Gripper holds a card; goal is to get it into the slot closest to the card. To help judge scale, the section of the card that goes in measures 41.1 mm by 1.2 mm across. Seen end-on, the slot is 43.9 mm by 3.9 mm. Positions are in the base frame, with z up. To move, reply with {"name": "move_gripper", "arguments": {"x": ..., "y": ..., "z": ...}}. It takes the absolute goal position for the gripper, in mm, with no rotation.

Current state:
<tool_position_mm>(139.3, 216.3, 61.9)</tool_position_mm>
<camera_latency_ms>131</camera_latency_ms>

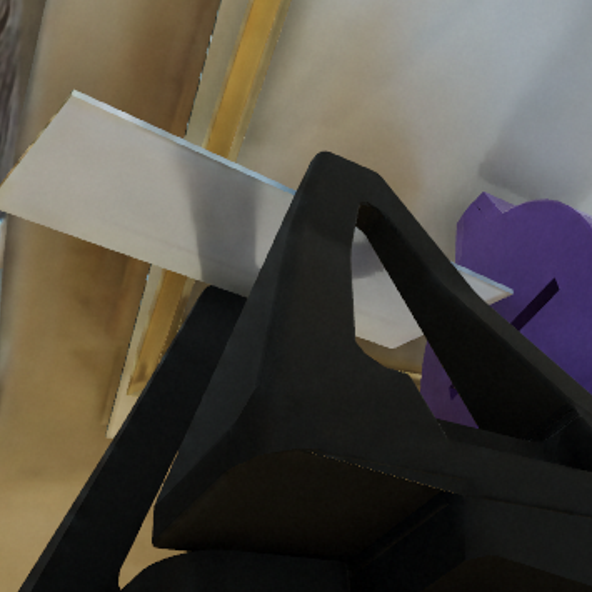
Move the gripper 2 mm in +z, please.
{"name": "move_gripper", "arguments": {"x": 139.3, "y": 216.3, "z": 63.9}}
